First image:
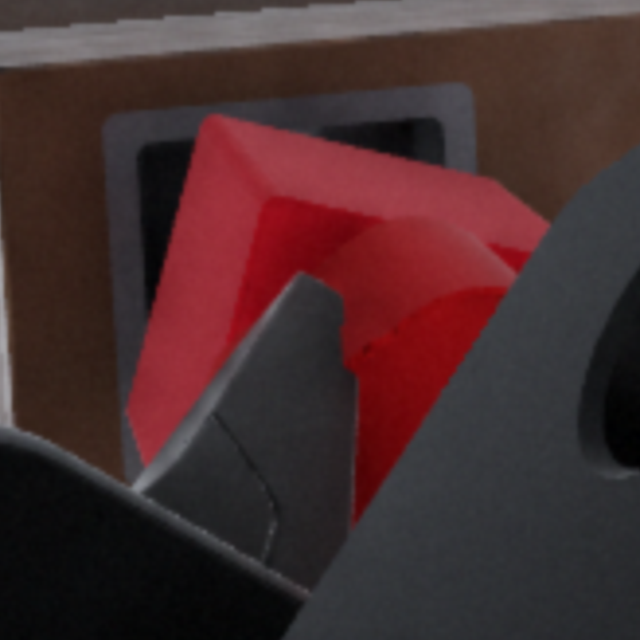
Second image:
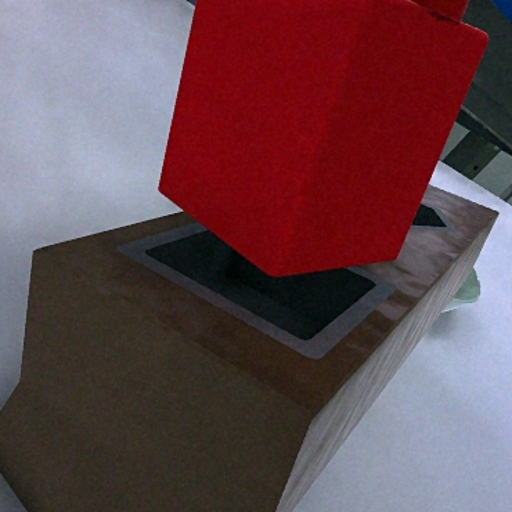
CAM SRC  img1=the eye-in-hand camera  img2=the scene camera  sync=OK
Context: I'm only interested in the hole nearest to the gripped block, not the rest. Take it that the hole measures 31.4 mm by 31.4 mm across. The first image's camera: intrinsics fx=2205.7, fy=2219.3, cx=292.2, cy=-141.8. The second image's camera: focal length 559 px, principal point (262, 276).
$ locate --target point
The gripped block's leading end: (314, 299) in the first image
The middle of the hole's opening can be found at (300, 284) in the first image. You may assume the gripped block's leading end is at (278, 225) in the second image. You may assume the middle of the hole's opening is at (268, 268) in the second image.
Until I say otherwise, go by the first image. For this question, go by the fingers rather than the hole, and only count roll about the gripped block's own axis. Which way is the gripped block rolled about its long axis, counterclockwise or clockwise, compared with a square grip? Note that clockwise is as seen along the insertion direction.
counterclockwise
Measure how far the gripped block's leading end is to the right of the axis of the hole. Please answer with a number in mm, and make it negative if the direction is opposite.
-0.1
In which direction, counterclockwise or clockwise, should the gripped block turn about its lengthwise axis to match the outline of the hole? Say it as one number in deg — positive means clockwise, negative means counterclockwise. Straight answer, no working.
-18
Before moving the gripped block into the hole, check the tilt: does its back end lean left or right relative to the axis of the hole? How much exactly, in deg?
0°
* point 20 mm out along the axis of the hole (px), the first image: (339, 339)
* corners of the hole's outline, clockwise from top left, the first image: (136, 144), (443, 115), (459, 419), (155, 454)
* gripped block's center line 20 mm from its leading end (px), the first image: (357, 359)
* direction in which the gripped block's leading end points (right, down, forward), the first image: [-0.18, -0.07, 0.98]
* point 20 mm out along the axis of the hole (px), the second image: (301, 160)
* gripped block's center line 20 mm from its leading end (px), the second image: (314, 108)
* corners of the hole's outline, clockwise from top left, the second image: (141, 251), (242, 218), (378, 283), (306, 342)
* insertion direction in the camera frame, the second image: [-0.26, 0.87, 0.42]
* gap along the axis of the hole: 8.2 mm
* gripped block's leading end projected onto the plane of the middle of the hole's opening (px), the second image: (265, 267)
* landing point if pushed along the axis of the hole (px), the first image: (299, 278)
